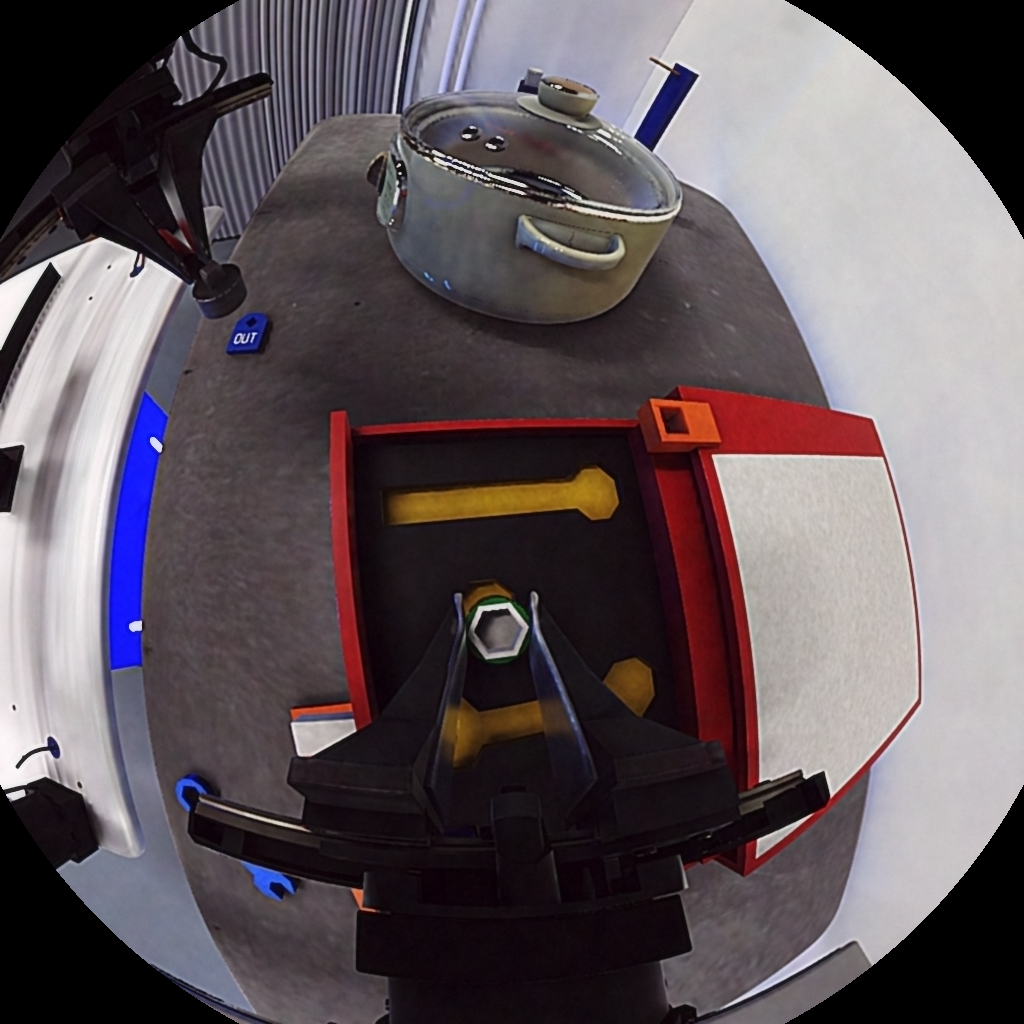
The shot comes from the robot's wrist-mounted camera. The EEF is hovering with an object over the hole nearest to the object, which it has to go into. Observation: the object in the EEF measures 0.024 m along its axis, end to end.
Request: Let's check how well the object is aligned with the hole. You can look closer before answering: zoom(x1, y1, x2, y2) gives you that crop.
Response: zoom(420, 540, 570, 690)
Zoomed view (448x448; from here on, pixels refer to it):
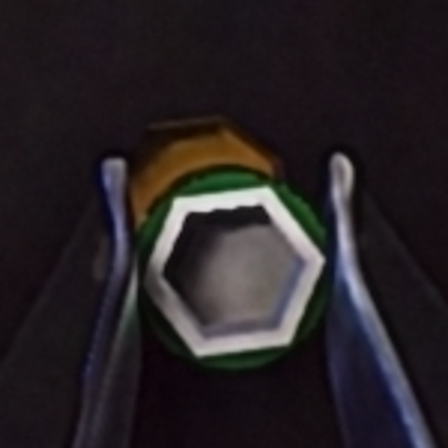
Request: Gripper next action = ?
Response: Swing the object's rear end 9° right and 5° up in the image, pivoting on its leading end. Move the object 0.21 cm left and 0.51 cm up in the image. Then guide it straight in.
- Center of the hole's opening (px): [199, 210]
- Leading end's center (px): [224, 249]
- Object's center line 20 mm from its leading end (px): [231, 268]
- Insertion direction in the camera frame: [-0.24, 0.26, 0.93]
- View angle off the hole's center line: 11°
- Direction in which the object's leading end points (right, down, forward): [-0.08, 0.17, 0.98]
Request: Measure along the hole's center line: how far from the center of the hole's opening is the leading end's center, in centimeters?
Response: Hard to tell when looking along the axis: about 0.00 to 0.90 cm. A look from the side would help.
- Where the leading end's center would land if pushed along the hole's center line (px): [215, 249]
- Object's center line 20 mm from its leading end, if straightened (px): [260, 251]
